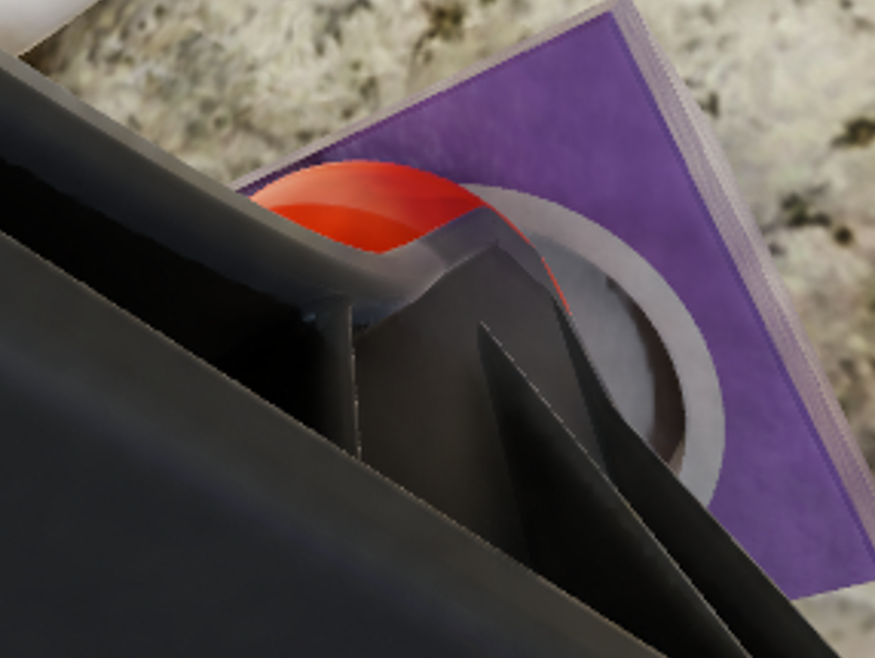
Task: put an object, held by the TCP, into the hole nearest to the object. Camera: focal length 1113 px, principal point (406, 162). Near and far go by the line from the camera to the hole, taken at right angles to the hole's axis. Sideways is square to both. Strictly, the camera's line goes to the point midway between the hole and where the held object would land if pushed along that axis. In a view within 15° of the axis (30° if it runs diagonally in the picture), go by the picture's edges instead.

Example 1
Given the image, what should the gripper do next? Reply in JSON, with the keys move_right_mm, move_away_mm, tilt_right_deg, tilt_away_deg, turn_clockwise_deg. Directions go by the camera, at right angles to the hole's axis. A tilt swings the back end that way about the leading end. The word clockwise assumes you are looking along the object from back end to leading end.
{"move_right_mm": 16.1, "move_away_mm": 1.5, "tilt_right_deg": 0, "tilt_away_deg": 4, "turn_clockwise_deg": 0}
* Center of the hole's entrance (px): (478, 410)
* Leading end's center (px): (376, 358)
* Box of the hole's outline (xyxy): [291, 220, 685, 584]
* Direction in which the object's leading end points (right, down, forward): [0.26, -0.23, 0.94]
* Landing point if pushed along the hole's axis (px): (387, 342)
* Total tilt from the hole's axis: 4°
